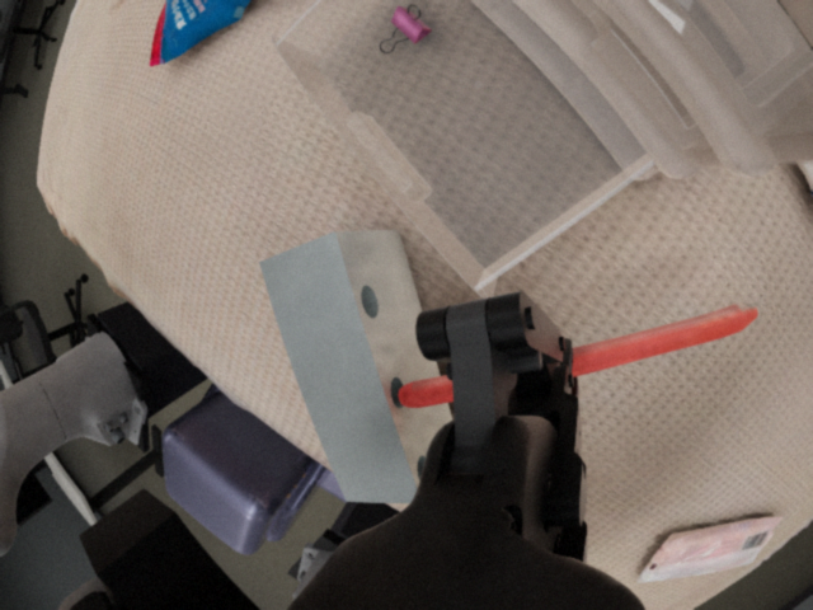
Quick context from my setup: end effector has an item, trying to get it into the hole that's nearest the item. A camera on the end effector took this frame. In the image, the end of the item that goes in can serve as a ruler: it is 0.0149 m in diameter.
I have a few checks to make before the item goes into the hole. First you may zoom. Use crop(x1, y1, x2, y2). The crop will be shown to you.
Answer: crop(330, 330, 460, 460)
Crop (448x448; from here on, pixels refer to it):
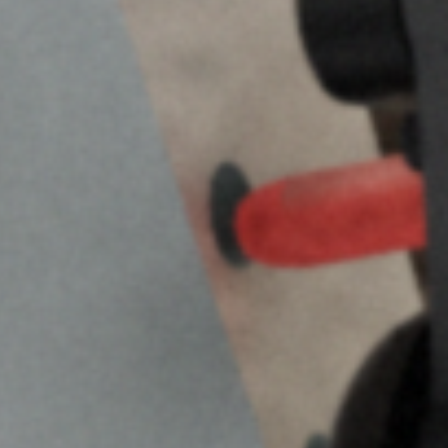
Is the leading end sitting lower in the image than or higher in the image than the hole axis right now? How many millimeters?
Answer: 2.5 mm lower
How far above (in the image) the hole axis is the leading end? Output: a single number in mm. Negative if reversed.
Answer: -2.5
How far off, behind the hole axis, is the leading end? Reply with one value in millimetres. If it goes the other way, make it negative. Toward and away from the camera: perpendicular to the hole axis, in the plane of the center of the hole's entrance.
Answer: 1.5
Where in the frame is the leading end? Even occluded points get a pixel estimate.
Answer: (247, 229)
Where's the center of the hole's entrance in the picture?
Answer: (234, 215)
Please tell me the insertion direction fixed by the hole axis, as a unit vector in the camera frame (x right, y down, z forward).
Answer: [-0.90, 0.22, 0.37]
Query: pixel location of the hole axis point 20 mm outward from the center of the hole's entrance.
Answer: (353, 198)
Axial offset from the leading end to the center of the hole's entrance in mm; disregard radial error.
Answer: 1.1 mm
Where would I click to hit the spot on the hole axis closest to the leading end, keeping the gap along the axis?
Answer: (241, 214)
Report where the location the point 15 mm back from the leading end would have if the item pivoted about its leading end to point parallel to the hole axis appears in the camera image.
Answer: (335, 217)
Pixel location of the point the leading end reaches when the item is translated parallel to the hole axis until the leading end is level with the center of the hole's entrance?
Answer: (240, 230)
